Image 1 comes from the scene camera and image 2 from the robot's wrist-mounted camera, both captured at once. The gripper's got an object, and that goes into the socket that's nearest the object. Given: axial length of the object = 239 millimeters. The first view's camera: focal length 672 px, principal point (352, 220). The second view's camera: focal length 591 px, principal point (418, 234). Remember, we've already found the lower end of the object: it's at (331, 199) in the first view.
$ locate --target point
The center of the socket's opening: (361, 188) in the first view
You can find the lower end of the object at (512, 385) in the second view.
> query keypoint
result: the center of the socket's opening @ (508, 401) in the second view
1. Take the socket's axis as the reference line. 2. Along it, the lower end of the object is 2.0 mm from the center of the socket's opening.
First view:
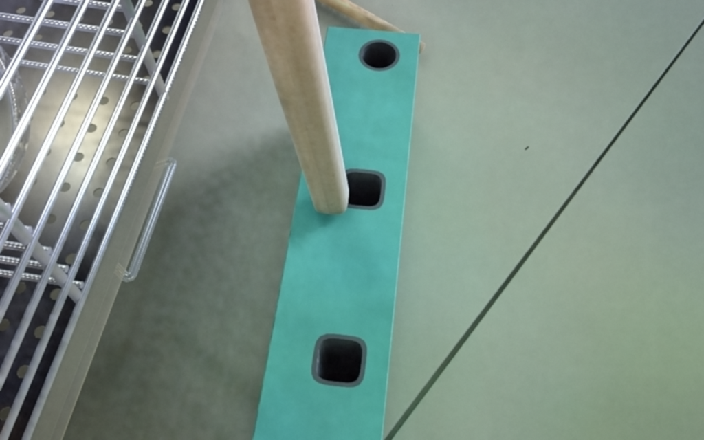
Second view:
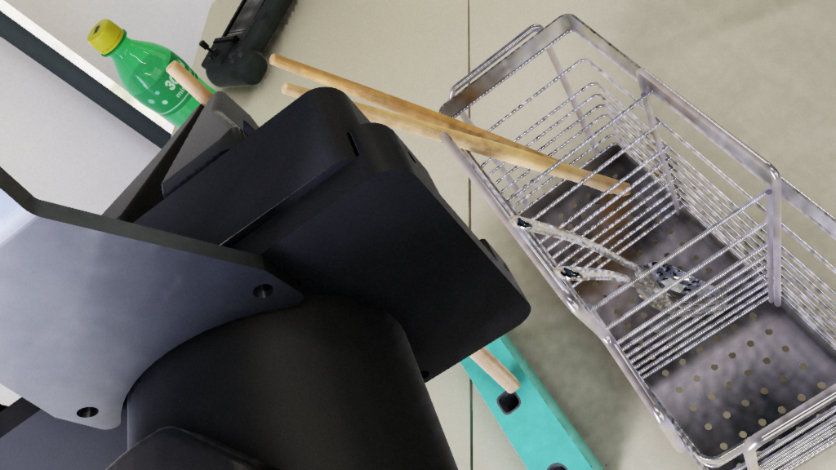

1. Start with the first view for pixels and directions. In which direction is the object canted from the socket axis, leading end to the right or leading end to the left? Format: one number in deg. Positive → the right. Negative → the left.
3

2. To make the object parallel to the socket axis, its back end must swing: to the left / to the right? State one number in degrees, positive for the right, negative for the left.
3

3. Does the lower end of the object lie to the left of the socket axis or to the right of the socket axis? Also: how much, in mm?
7.9 mm left

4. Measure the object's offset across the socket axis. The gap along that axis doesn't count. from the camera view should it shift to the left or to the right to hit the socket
to the right

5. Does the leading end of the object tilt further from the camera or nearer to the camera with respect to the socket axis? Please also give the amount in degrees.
9° further

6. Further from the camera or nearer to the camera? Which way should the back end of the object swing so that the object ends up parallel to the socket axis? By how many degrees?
9° further

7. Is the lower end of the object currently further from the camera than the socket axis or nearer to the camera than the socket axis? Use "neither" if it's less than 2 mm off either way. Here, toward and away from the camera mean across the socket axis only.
nearer
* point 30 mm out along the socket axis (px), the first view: (362, 120)
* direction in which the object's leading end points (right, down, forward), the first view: [0.05, 0.32, 0.95]
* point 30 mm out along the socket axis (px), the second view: (487, 388)
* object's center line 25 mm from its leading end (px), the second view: (492, 366)
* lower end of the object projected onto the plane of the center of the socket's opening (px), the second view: (513, 386)
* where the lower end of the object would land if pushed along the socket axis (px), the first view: (331, 203)
